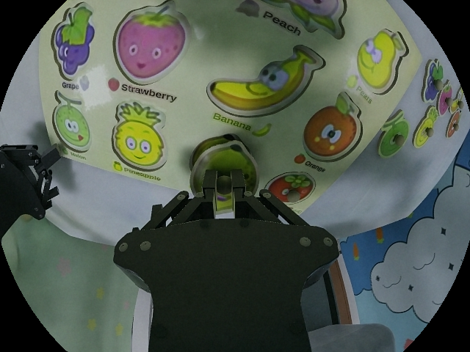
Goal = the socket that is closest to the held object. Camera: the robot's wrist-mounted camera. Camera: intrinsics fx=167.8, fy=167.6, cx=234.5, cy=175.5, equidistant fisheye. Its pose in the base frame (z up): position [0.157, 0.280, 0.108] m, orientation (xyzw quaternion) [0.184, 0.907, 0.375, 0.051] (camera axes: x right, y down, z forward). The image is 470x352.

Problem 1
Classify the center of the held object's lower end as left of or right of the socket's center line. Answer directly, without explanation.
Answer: Right

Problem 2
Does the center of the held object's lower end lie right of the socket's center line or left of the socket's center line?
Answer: Right

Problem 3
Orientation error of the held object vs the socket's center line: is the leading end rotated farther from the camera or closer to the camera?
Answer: Farther

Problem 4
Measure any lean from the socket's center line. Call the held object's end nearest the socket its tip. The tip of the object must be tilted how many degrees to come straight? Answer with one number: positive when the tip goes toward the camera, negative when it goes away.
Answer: +25°

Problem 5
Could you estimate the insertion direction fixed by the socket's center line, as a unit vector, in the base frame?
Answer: [0.00, 0.00, -1.00]

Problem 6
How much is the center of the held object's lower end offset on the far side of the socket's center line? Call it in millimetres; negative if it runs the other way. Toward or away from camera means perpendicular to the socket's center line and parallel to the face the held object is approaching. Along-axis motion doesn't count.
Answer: -1

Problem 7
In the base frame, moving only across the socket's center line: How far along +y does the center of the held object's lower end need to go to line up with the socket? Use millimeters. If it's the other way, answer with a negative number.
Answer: -1

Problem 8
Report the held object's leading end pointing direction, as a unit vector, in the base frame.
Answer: [0.17, 0.39, -0.90]
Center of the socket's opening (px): (221, 165)
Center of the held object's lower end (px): (224, 179)
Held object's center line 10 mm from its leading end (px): (224, 184)
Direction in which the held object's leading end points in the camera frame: [-0.06, -0.33, 0.94]
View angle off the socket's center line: 41°
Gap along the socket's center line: 16 mm
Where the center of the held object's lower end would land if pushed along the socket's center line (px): (224, 164)
